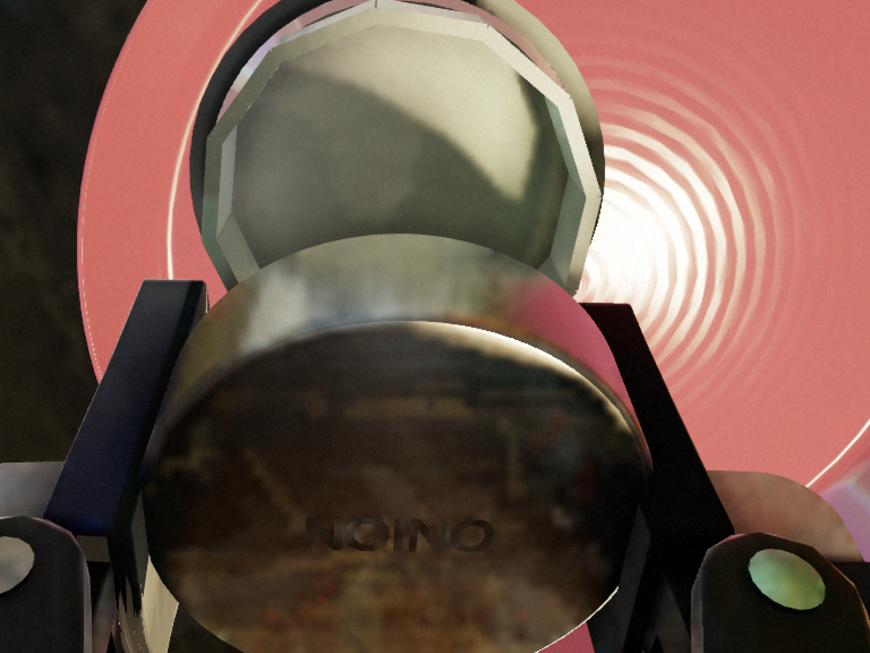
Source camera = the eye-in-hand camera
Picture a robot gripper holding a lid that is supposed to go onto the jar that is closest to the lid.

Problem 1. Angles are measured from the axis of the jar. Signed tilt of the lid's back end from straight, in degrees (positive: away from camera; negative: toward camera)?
+8°
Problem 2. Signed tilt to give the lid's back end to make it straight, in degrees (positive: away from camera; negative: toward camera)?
-8°
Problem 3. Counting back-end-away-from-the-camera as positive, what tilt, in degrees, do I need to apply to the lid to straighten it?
-8 degrees
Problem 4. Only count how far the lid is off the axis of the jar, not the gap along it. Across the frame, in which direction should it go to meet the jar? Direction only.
right
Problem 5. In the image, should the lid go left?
No
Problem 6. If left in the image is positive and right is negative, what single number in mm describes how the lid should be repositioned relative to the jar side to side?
-1 mm
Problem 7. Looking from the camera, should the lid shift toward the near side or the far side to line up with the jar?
Near side
